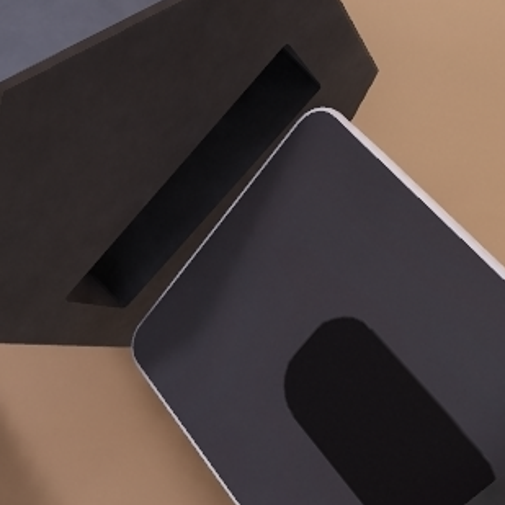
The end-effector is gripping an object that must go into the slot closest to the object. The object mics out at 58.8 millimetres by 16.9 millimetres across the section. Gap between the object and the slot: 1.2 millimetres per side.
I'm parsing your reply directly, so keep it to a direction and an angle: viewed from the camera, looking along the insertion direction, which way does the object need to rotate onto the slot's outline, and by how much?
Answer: clockwise 5°
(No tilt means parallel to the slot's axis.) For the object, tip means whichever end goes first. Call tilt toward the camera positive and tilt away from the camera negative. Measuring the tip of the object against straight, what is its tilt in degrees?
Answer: -15°
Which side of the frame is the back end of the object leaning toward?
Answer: Left
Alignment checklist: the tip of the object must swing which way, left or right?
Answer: left
